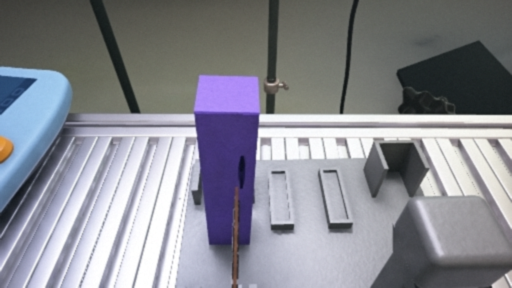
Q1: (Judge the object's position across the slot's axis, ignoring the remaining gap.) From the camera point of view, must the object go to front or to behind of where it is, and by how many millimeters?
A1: To behind, 2.8 mm

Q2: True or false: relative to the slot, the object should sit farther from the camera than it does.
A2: True

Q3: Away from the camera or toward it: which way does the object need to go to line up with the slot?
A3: away

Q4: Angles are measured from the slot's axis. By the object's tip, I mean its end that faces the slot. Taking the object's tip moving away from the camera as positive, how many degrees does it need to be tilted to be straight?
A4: 21°

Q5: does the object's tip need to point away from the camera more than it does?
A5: yes

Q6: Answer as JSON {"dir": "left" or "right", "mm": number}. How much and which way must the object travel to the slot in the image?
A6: {"dir": "right", "mm": 2.5}

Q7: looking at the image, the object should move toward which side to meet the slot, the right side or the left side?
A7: the right side
